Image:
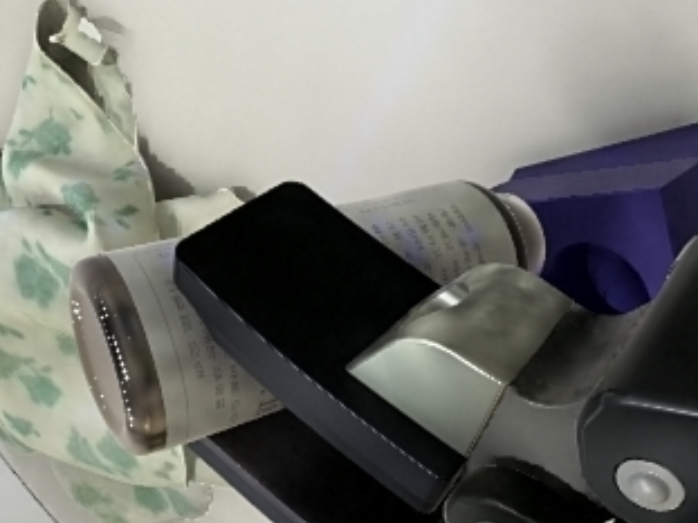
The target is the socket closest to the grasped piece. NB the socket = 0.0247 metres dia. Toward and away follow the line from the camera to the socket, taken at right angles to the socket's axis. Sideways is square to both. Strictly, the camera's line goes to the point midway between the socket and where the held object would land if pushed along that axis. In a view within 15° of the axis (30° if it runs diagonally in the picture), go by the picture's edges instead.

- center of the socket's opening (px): (593, 302)
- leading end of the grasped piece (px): (508, 239)
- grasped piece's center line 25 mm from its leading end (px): (392, 276)
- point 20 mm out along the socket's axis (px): (539, 345)
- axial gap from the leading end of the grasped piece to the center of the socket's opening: 20.1 mm
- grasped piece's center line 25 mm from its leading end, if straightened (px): (412, 291)
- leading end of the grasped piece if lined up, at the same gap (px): (539, 345)
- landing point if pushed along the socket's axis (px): (567, 207)
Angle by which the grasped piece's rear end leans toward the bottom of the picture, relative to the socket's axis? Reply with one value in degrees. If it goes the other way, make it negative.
-8
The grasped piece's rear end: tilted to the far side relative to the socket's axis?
yes
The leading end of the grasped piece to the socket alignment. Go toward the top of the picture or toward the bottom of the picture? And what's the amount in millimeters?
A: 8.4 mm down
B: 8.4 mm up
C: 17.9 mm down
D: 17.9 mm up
C
